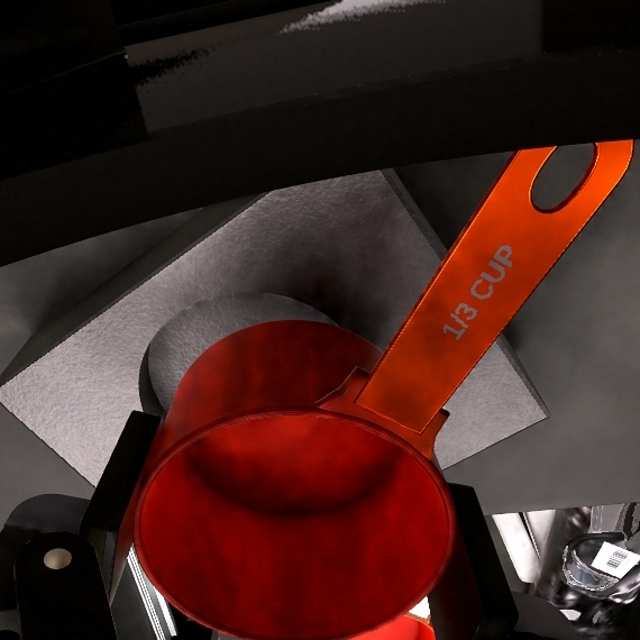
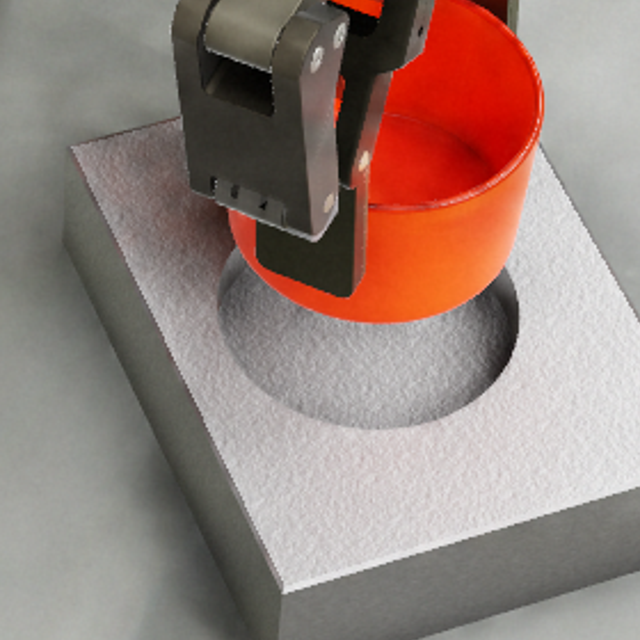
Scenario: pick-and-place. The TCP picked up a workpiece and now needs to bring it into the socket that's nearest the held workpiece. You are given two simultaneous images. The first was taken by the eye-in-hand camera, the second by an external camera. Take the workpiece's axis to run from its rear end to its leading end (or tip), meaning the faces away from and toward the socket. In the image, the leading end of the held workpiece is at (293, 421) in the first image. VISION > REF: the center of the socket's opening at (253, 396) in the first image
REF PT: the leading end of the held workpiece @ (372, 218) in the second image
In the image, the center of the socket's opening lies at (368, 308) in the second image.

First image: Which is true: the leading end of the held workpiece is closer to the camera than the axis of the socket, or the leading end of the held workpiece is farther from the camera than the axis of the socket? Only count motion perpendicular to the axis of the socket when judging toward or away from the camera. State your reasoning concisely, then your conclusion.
The first image: leading end at (293, 421), socket at (253, 396)
The second image: leading end at (372, 218), socket at (368, 308)
Let g be the gap along the axis, d the offset away from the first image's camera, and s the offset to the right in the first image
s ≈ 11.0 mm
In the first image it looks 5.2 mm out along the axis: 0.57 g + 0.82 d - 0.04 s = 5.2
In the second image it looks 18.8 mm out along the axis: 0.63 g - 0.17 d + 0.76 s = 18.8
Solving: g = 15.5 mm, d = -3.9 mm
Answer: closer
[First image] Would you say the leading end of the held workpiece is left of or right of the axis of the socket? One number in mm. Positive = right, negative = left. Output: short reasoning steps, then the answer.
Leading end at (293, 421), socket at (253, 396)
Gap along the axis ≈ 15.6 mm
Pushed straight in, it lands at (294, 387)
Its miss has a component of 39.6 px right
Scale that way ≈ 3.61 px/mm
Offset = 39.6 / 3.61 = 11.0 mm
Answer: 11.0
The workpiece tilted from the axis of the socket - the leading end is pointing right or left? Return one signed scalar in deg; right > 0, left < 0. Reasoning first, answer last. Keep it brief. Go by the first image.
Leading end at (293, 421)
30 mm back along its center line: (293, 507)
If it were straight, that would be at (290, 507)
The difference has a component of 2.5 px right
At about 4.72 px/mm, that's 2.5 / 4.72 = 0.5 mm
Its rear end leans asin(0.5 / 30) = 1° that way, so its leading end points left
Answer: -1
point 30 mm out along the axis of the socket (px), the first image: (244, 468)
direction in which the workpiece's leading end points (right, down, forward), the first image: [0.01, -0.46, 0.89]
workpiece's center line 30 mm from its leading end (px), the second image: (383, 122)
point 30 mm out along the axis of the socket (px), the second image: (379, 216)
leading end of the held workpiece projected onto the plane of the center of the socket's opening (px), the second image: (366, 265)
